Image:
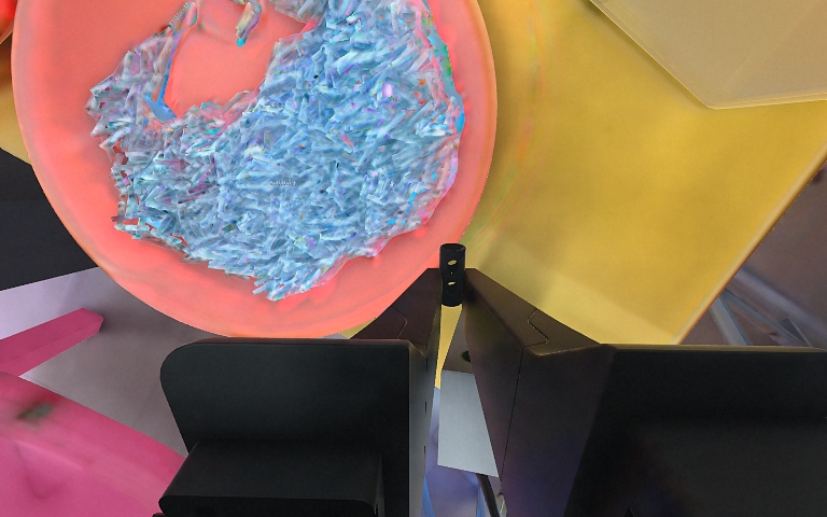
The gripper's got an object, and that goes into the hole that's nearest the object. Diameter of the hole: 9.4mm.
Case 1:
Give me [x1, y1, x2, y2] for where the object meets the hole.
[310, 190, 540, 420]
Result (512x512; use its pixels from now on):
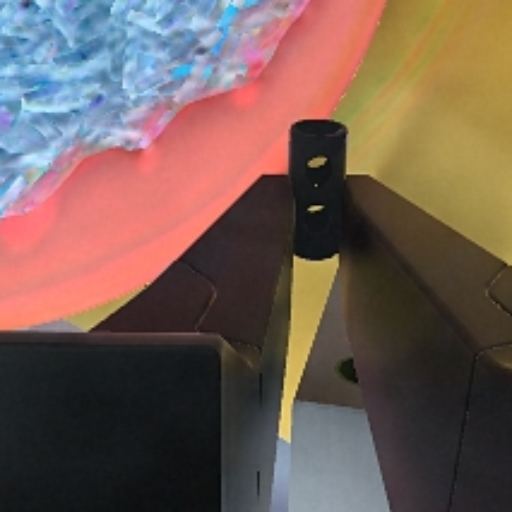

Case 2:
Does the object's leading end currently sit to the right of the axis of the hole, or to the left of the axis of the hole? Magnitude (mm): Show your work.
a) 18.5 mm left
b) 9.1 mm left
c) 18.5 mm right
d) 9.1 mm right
Leading end at x=313, y=249, hole at x=370, y=371
Gap along the axis ≈ 20.3 mm
Pushed straight in, it lands at x=308, y=379
Its miss has a component of 61.6 px to the left
Scale that way ≈ 6.76 px/mm
Offset = 61.6 / 6.76 = 9.1 mm
So: b

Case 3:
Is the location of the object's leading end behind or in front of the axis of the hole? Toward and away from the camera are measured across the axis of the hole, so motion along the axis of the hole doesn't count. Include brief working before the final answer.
Leading end at x=313, y=249, hole at x=370, y=371
Gap along the axis ≈ 20.3 mm
Pushed straight in, it lands at x=308, y=379
Its miss has a component of 14.1 px toward the viewer
Scale that way ≈ 3.12 px/mm
Offset = 14.1 / 3.12 = 4.5 mm
So: in front

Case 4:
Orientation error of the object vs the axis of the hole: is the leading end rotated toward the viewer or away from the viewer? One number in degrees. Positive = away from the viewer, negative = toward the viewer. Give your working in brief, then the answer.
If it were straight, the object would be seen about 72° from end-on
It's seen about 62° from end-on
Its tail end leans 72 - 62 = 10° toward the viewer, so its leading end points away from the viewer
So: 10
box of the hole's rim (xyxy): [339, 357, 401, 386]
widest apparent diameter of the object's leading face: 56 px
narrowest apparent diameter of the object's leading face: 26 px
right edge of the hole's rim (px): x=401, y=374
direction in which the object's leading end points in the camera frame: [0.00, 0.93, 0.36]
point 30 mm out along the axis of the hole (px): x=380, y=179
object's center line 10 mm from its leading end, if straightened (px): x=315, y=181
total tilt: 10°
